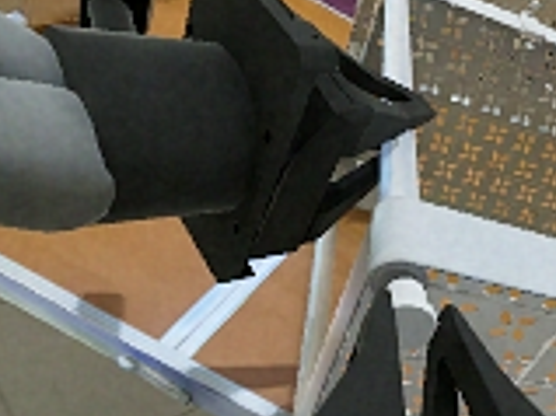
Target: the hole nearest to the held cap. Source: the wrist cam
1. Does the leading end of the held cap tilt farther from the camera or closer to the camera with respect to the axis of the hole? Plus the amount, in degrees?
7° farther
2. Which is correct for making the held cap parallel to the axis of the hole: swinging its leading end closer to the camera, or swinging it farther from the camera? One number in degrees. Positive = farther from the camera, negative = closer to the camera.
-7
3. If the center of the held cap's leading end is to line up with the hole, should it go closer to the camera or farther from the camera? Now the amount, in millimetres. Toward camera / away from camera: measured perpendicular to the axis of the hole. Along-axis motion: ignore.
0.6 mm closer
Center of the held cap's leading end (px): (404, 293)
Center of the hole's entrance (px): (398, 284)
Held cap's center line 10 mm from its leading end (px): (405, 315)
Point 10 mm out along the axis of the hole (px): (398, 308)
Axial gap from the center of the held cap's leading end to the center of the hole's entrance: 3.3 mm
